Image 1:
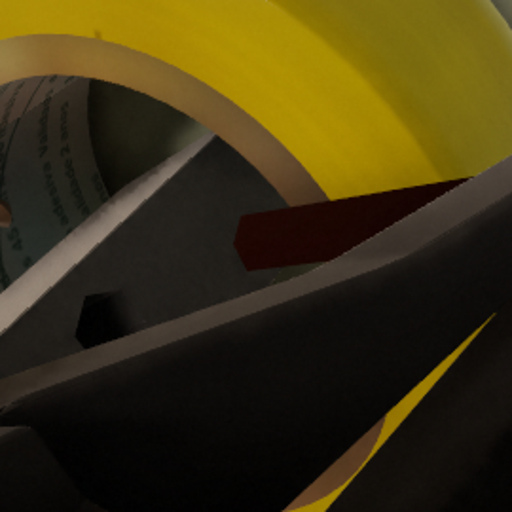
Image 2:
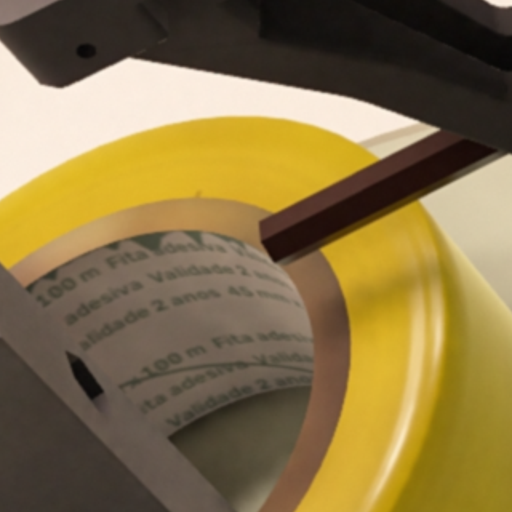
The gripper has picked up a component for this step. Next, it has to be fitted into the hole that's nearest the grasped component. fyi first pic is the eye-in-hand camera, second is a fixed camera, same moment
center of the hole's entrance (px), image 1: (111, 328)
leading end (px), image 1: (254, 242)
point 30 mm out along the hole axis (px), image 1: (253, 257)
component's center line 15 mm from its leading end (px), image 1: (355, 227)
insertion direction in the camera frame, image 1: [-0.72, 0.42, 0.56]
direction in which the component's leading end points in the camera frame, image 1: [-0.80, 0.18, 0.57]
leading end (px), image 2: (271, 244)
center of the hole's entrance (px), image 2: (89, 384)
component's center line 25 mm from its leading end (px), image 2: (419, 169)
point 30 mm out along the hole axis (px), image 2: (262, 274)
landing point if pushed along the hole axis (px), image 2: (79, 367)
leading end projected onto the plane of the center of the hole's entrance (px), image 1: (93, 324)

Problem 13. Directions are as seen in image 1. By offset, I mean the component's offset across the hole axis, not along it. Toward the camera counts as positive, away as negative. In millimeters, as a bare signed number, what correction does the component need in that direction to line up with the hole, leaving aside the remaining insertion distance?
-2.4

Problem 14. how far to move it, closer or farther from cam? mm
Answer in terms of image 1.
farther, 2.4 mm

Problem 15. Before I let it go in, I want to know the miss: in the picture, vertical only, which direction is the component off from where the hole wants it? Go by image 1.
Up

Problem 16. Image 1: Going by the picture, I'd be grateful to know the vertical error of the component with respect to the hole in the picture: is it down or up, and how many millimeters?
Up, 1.7 mm

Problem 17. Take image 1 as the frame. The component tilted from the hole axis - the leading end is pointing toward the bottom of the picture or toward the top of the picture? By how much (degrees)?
up, 14.2°

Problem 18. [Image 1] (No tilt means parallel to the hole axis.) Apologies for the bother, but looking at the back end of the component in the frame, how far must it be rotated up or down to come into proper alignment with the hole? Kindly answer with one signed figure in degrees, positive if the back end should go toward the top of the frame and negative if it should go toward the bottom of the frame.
+14.2°

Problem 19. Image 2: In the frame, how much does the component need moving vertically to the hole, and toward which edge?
2.9 mm, toward the bottom edge

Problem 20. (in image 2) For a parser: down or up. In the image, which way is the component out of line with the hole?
up
